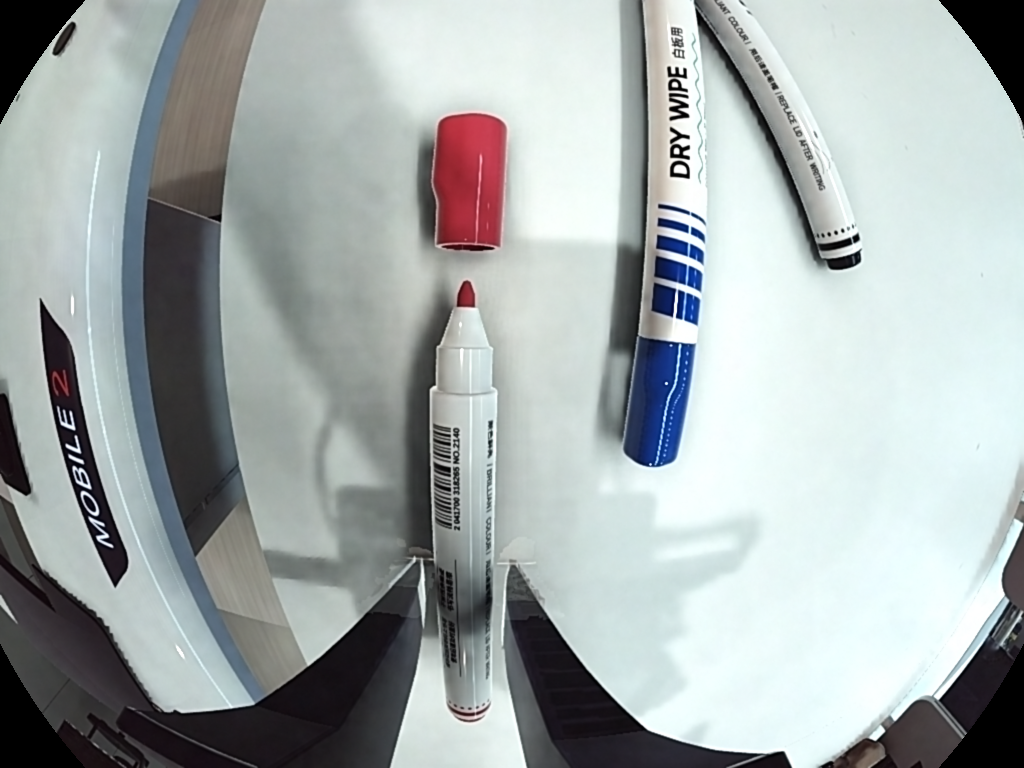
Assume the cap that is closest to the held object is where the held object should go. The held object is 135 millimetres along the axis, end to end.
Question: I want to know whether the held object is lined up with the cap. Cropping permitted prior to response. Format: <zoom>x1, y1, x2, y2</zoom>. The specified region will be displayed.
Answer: <zoom>370, 170, 610, 410</zoom>
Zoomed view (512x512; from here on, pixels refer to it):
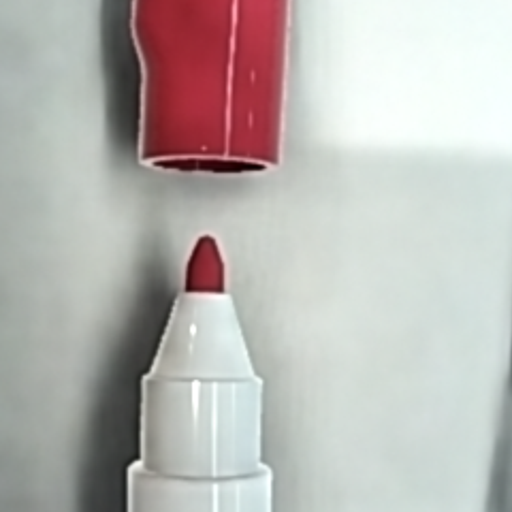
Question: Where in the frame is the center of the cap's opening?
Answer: (209, 165)
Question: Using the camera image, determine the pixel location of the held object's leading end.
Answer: (206, 235)
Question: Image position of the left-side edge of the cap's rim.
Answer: (151, 163)
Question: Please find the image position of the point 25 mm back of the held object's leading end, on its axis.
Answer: (199, 480)
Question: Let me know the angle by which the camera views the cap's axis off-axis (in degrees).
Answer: 83°
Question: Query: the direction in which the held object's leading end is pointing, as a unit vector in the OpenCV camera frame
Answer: [0.04, -0.99, -0.15]
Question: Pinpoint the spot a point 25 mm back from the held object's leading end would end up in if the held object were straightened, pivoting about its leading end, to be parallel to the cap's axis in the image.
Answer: (199, 476)
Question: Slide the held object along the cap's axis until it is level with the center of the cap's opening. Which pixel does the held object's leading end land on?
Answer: (210, 159)
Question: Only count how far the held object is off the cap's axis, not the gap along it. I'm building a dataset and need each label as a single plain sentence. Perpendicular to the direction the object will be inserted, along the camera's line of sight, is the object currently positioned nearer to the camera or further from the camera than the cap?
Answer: It is positioned nearer to the camera.
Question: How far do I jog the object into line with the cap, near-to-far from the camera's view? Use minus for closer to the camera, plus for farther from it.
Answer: +5 mm
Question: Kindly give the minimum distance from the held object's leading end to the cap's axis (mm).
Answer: 5 mm
